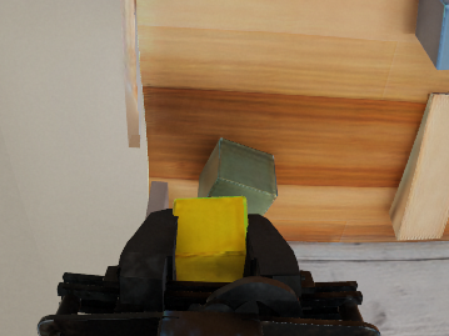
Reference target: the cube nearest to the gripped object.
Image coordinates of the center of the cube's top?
(235, 207)
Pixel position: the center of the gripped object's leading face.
(212, 219)
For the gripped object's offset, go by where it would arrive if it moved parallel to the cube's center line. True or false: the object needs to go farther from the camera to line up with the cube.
True
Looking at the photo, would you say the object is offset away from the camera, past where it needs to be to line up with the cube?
No
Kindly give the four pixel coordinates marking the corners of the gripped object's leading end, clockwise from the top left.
(173, 197), (246, 194), (247, 238), (181, 241)
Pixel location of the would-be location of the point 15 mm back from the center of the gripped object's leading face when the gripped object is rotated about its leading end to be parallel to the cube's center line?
(211, 247)
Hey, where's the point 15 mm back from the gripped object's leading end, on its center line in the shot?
(211, 247)
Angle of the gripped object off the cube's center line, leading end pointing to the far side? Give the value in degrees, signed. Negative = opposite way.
-0.5
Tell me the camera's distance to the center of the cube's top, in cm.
23.1 cm
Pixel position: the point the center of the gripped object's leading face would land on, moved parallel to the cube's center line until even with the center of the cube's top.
(213, 182)
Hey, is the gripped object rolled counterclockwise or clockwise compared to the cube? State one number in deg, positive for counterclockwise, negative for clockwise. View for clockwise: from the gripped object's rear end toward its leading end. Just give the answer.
26.5
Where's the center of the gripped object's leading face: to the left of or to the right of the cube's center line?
left
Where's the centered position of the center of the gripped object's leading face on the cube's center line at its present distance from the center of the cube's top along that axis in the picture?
(236, 243)
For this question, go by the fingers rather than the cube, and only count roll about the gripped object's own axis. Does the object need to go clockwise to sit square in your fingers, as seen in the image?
Yes
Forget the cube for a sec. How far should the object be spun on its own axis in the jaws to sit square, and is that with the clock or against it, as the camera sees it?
5.7 degrees with the clock
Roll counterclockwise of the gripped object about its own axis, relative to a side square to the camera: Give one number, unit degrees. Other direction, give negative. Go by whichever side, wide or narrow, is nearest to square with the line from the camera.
4.4
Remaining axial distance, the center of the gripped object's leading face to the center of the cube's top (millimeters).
21.6 mm
